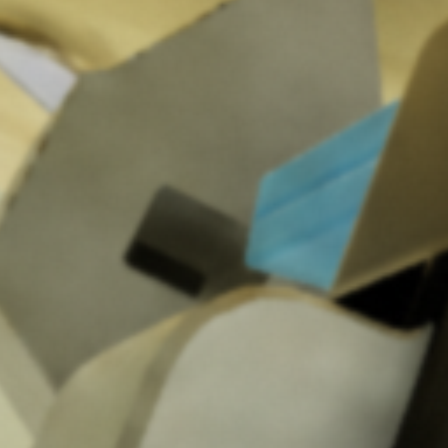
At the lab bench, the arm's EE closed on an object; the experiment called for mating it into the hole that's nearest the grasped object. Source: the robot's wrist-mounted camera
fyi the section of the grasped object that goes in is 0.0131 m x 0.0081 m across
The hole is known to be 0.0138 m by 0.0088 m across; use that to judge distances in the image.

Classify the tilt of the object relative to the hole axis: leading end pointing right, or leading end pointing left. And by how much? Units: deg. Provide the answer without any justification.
left, 8.5°
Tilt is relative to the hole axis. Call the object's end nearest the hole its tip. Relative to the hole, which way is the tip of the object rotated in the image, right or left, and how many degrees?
Left, 8.5 degrees
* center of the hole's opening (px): (204, 252)
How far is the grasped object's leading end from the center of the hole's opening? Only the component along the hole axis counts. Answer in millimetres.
Can't tell exactly from nearly end-on: roughly 21 to 37 mm. A side view would help.
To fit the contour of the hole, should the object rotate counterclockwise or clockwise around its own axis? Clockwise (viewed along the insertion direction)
clockwise
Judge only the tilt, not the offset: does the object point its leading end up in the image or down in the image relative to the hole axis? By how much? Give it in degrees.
down, 5.4°
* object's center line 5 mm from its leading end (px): (346, 229)
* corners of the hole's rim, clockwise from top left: (161, 181), (284, 243), (247, 324), (120, 262)
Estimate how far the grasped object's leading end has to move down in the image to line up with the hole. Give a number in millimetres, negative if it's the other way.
-1.4
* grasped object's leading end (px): (320, 241)
